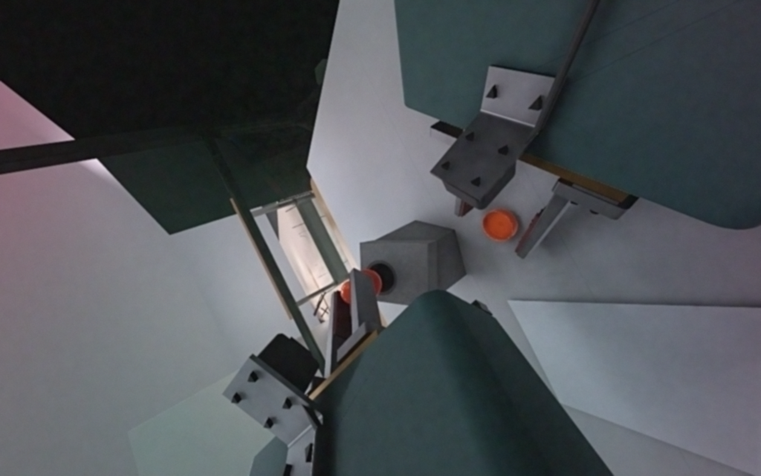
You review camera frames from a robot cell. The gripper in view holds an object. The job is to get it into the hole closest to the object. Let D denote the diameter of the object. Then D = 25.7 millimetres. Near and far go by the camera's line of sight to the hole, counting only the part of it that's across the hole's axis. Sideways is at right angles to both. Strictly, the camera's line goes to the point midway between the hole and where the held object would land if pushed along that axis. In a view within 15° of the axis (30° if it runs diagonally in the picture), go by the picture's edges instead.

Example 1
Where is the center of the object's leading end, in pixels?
[370, 282]

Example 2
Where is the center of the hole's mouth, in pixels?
[380, 277]

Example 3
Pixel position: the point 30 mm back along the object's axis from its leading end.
[352, 291]

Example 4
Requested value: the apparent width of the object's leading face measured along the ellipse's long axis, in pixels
25 px

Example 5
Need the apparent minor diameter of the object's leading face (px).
21 px

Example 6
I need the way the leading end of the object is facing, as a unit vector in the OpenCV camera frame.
[0.44, -0.06, 0.90]

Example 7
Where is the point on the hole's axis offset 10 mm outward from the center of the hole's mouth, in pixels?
[375, 280]

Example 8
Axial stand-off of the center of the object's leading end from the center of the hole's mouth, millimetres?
9 mm

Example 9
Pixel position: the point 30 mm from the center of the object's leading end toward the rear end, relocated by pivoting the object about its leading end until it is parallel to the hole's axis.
[352, 291]

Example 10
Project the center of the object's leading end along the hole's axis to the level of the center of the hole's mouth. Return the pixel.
[375, 280]

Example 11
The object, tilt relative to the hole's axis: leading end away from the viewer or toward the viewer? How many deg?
away, 0.5°

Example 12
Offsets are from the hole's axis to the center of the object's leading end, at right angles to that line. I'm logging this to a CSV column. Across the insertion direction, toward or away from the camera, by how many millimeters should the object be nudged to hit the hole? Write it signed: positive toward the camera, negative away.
6

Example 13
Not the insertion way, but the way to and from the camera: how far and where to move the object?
6 mm closer to the camera

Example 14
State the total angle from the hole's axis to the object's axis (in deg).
0.7°
